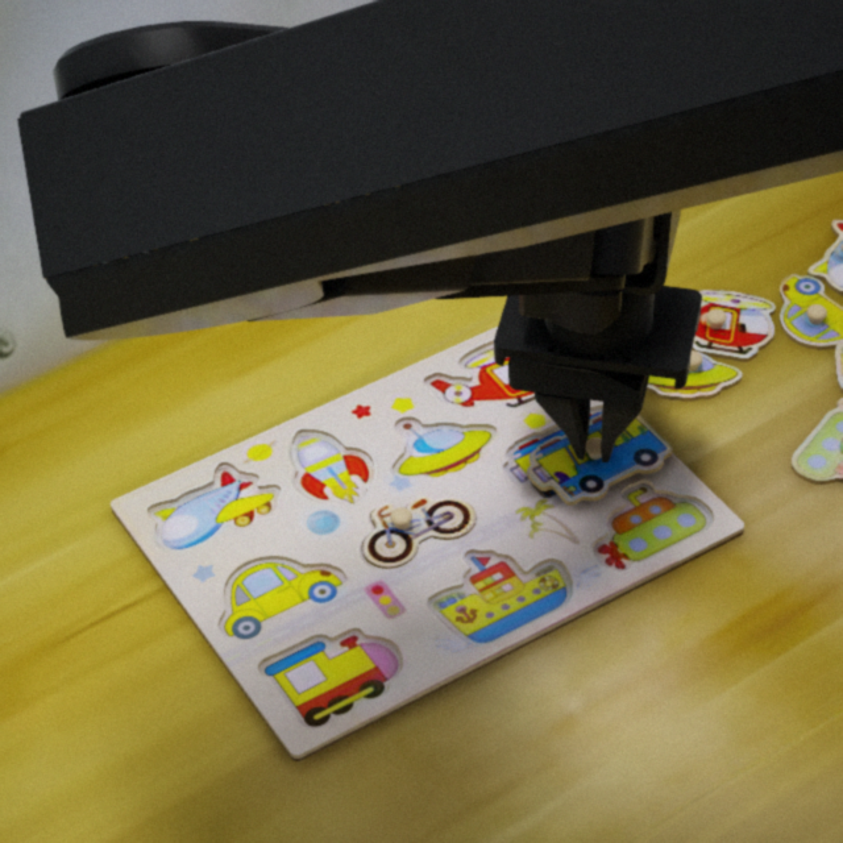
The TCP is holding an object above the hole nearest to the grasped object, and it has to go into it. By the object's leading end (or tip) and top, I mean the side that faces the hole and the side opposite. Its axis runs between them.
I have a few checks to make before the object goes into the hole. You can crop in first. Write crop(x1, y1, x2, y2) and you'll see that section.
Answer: crop(380, 270, 720, 610)
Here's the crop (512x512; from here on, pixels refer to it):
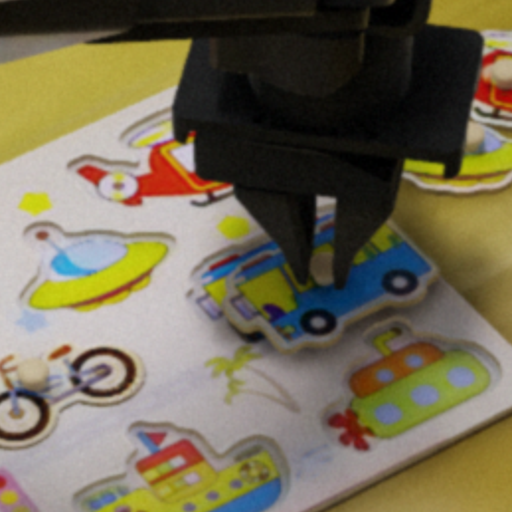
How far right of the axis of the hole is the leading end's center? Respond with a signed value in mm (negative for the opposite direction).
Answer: 12.9
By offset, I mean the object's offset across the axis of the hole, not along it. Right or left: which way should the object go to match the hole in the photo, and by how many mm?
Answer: Left, 12.9 mm
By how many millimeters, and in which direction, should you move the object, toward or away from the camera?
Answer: 7.9 mm away from the camera
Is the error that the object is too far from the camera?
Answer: No
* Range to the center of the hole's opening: 120.1 cm
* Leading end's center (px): (325,286)
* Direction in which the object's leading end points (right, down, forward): [0.05, 0.70, 0.71]
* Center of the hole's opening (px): (290,275)
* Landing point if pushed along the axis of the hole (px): (325,290)
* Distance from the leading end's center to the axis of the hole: 15.1 mm
